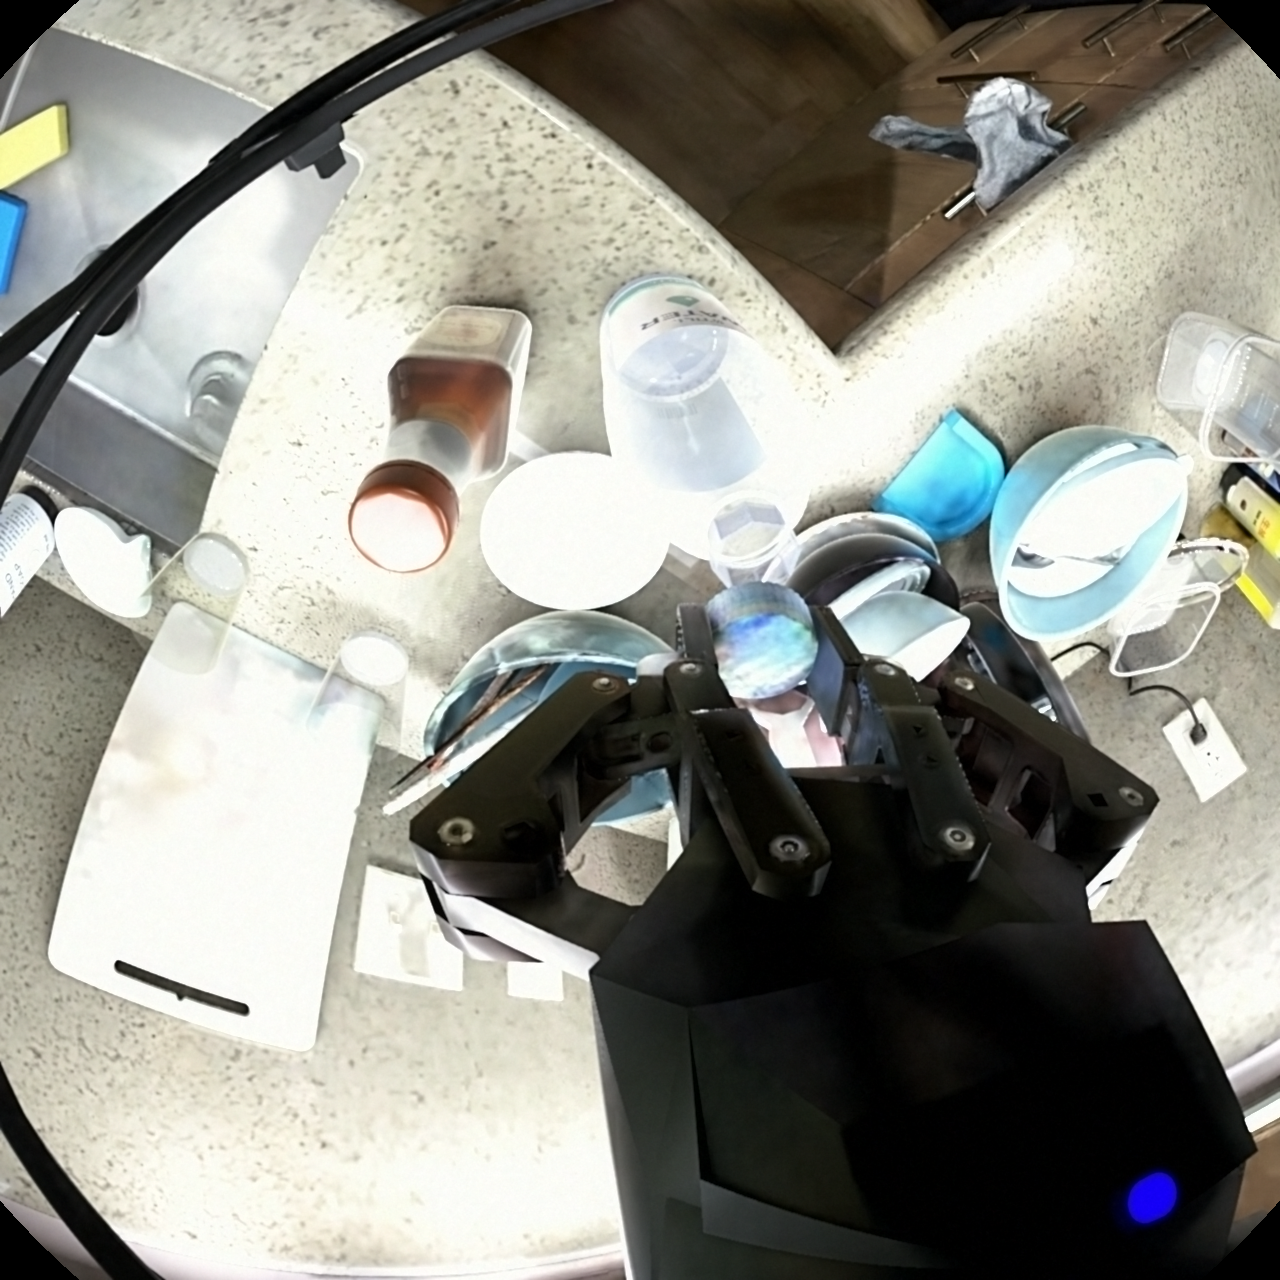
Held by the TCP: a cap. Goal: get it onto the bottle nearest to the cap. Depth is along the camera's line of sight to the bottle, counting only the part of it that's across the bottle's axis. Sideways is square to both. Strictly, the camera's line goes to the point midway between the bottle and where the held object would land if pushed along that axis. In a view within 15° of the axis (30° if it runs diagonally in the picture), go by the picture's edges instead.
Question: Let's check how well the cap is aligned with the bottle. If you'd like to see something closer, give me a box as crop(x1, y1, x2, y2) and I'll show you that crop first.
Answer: crop(610, 490, 850, 730)
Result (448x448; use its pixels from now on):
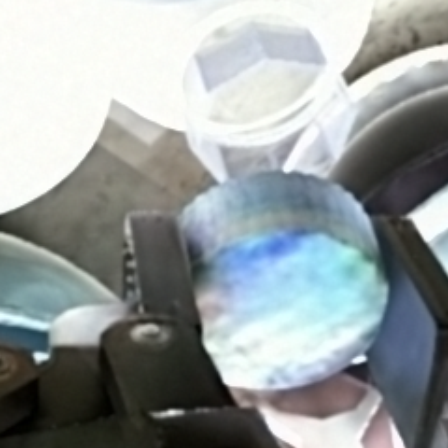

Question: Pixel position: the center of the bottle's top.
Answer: (274, 128)

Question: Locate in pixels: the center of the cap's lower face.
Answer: (269, 254)

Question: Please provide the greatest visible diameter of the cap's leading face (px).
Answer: 211 px

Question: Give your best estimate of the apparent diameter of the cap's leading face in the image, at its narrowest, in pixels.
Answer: 159 px

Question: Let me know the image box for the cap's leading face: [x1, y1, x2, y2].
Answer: [163, 168, 372, 329]

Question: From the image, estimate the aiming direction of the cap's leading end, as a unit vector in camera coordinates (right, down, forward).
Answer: [0.01, -0.66, 0.75]

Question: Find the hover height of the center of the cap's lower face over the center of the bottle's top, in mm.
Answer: 16.7 mm

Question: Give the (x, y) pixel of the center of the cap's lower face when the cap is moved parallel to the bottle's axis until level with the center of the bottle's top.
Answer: (246, 184)

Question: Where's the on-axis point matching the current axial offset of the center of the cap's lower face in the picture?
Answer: (300, 196)

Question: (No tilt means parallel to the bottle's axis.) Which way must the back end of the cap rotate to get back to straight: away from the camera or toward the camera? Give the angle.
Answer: Away from the camera, 6°

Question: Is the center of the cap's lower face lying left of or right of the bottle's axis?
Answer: Left

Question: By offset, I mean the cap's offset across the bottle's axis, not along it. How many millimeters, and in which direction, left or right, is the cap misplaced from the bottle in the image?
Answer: 7.4 mm, left

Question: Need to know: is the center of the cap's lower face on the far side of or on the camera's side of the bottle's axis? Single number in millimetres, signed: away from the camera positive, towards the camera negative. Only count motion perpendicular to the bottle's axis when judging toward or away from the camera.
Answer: 9.6

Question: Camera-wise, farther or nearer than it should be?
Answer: Farther

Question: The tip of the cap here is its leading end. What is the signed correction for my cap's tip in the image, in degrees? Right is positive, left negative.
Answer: -4°

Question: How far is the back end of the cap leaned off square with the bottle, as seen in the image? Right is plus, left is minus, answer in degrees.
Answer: -4°
